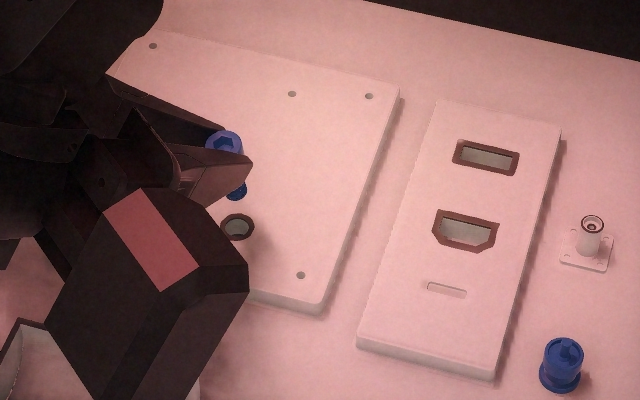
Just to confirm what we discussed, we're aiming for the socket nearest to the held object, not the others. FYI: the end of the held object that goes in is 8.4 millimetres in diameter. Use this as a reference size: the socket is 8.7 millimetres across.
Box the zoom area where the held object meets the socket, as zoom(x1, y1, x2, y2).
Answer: zoom(190, 180, 290, 280)
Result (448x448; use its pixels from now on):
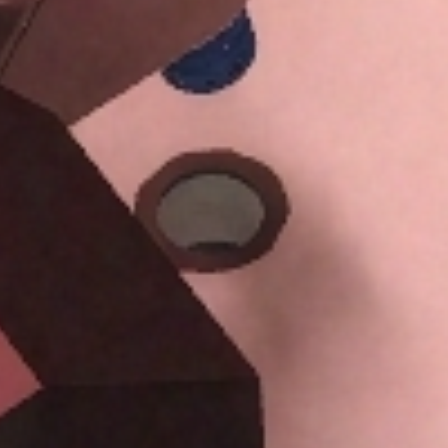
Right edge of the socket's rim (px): (264, 207)
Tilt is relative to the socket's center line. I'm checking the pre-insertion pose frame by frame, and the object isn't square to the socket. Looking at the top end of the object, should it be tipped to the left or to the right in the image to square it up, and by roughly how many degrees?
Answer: To the right, about 8°
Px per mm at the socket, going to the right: 12.2
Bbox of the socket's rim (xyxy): [156, 167, 263, 253]
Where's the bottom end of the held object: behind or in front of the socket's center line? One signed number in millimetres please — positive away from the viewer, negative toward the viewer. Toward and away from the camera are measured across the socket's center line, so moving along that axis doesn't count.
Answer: 0.6
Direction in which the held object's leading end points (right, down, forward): [0.12, 0.57, 0.81]
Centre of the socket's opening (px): (210, 210)
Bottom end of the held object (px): (206, 52)
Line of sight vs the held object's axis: 36 deg
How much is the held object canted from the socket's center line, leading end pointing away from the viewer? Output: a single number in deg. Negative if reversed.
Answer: 3
